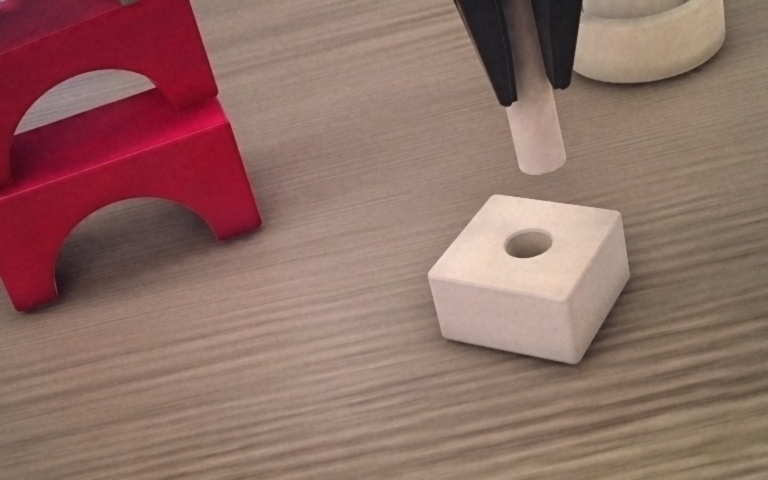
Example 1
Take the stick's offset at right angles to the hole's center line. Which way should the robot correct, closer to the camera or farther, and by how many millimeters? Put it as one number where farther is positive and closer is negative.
-0.7 mm

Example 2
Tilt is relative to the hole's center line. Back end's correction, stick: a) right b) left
a

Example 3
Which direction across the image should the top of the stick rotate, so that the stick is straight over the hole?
Right

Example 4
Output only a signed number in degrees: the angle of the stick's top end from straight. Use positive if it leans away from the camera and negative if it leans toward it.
6

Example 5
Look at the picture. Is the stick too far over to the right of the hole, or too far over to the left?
right

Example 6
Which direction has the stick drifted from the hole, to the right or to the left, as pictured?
It has drifted to the right.
